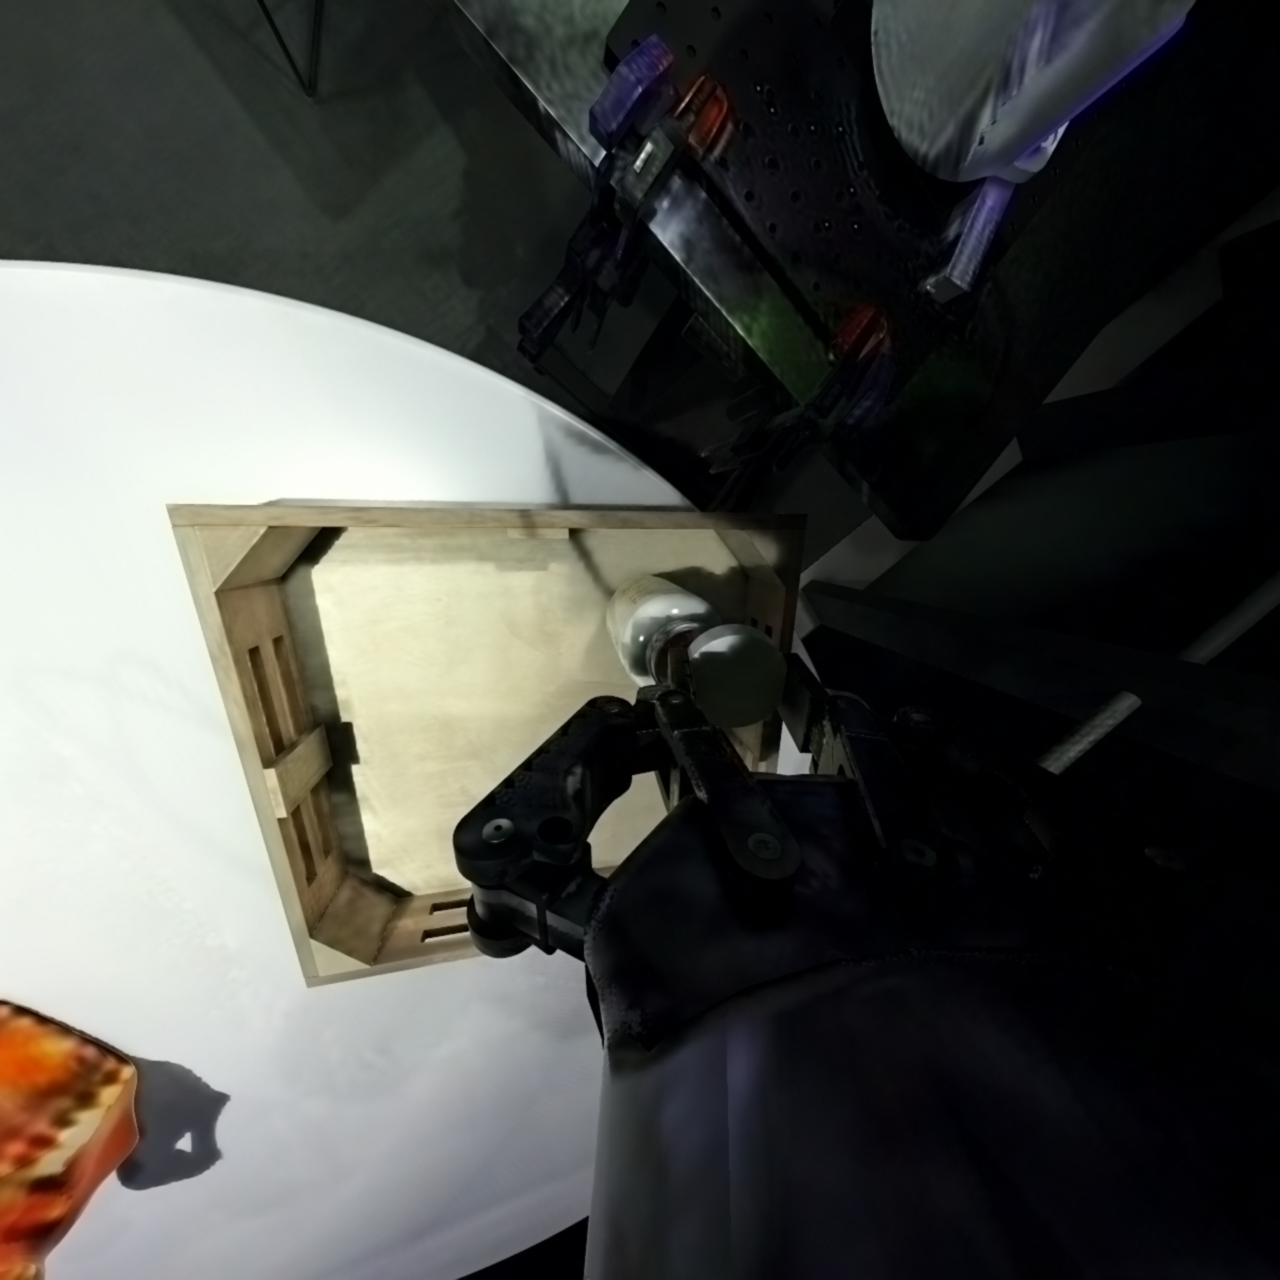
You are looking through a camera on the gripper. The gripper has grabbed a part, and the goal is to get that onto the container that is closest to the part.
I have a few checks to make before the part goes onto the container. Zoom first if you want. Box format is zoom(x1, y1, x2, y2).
zoom(620, 560, 810, 750)
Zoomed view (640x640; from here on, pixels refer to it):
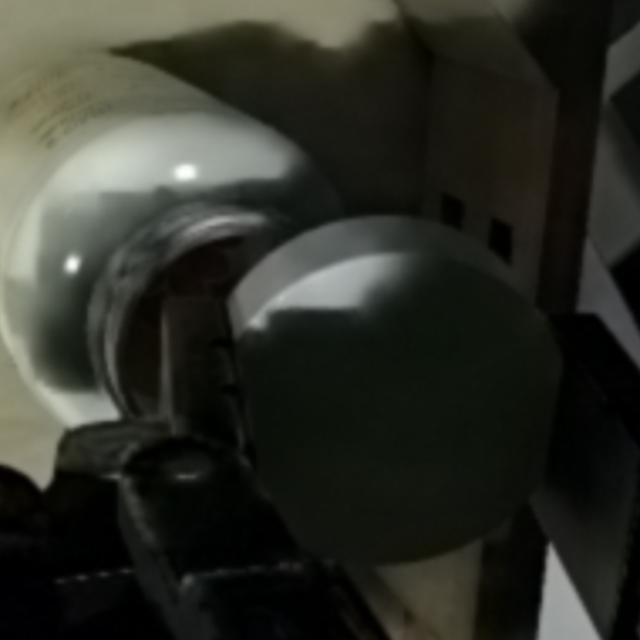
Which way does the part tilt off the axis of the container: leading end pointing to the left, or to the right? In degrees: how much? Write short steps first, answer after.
Leading end at (372,372)
10 mm back along its center line: (387,412)
If it were straight, that would be at (408,404)
The difference has a component of 19.2 px to the left
At about 8.37 px/mm, that's 19.2 / 8.37 = 2.3 mm
Its tail end leans asin(2.3 / 10) = 13° that way, so its leading end points to the right
Final answer: 13° right
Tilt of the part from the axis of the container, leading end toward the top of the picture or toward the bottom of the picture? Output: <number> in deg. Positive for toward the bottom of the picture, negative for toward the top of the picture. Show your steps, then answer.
Leading end at (372,372)
10 mm back along its center line: (387,412)
If it were straight, that would be at (408,404)
The difference has a component of 7.8 px toward the bottom of the picture
At about 8.33 px/mm, that's 7.8 / 8.33 = 0.9 mm
Its tail end leans asin(0.9 / 10) = 5° that way, so its leading end points toward the top of the picture
Final answer: -5
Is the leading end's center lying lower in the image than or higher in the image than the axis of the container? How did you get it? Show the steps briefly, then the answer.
Leading end at (372,372), container at (235,345)
Gap along the axis ≈ 27.2 mm
Pushed straight on, it lands at (292,303)
Its miss has a component of 38.7 px toward the top of the picture
Scale that way ≈ 6.93 px/mm
Offset = 38.7 / 6.93 = 5.6 mm
Final answer: higher
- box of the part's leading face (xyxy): [203, 214, 542, 517]
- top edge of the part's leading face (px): (386,214)
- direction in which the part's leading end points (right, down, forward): [0.03, -0.37, 0.93]
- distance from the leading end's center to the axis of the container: 9.6 mm
